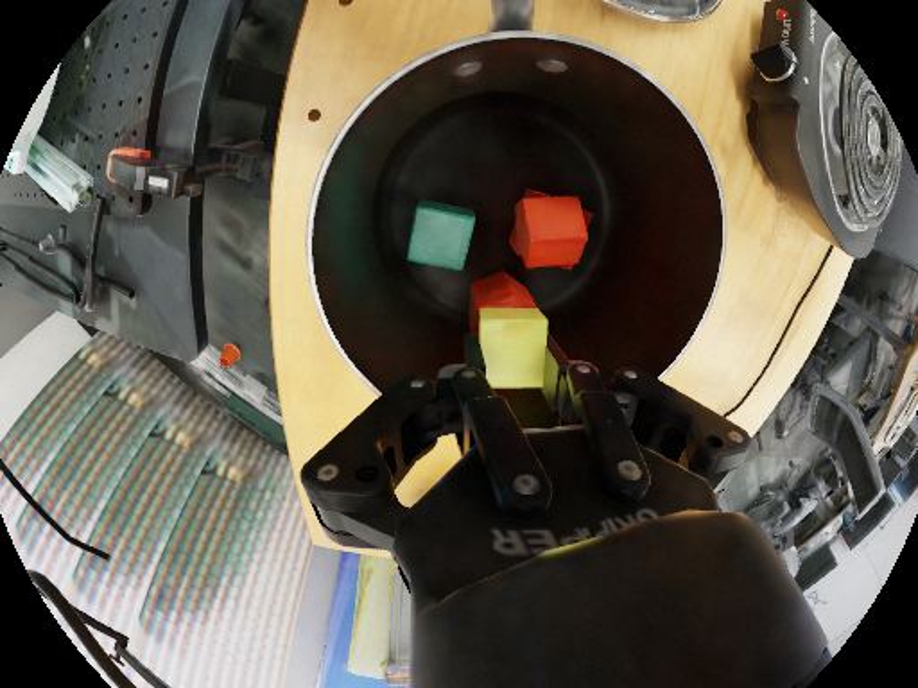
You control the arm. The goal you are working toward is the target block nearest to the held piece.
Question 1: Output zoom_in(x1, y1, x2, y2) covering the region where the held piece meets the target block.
zoom_in(410, 230, 590, 410)
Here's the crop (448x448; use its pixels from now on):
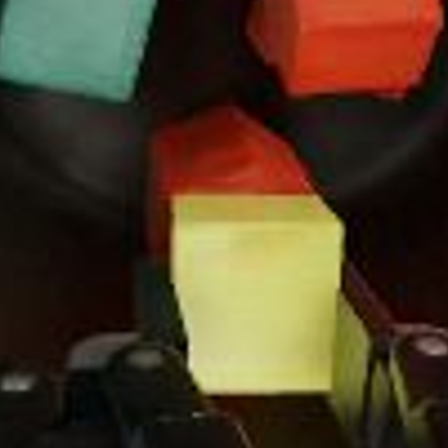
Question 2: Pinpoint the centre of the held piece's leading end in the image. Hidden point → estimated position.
(244, 269)
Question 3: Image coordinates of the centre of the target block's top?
(240, 248)
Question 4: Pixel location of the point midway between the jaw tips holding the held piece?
(241, 301)
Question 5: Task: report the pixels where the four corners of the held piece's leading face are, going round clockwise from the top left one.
(171, 193), (318, 193), (311, 341), (172, 341)
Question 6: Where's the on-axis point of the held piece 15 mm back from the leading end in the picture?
(250, 290)
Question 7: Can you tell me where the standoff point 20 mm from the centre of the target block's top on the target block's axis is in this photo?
(255, 296)
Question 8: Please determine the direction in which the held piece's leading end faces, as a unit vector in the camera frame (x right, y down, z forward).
[0.06, -0.29, 0.96]
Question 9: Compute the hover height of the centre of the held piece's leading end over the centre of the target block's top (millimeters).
13.1
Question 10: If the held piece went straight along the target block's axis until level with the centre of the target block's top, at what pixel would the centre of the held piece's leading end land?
(235, 239)
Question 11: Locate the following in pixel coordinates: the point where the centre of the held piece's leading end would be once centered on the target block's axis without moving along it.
(249, 278)
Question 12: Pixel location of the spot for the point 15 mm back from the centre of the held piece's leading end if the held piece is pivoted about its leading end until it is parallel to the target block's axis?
(255, 308)
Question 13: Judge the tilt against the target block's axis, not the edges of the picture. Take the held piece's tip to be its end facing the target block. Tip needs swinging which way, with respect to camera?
Toward the camera.
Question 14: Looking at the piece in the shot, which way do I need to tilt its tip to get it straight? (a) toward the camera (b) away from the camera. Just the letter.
a
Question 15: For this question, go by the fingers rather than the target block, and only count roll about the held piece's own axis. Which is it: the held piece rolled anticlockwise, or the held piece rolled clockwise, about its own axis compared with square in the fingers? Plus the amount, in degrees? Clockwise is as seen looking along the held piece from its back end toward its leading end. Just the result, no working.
1 degree anticlockwise
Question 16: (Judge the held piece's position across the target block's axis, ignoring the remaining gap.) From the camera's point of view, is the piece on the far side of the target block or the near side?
The near side
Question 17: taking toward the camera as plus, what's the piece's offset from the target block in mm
+2.7 mm
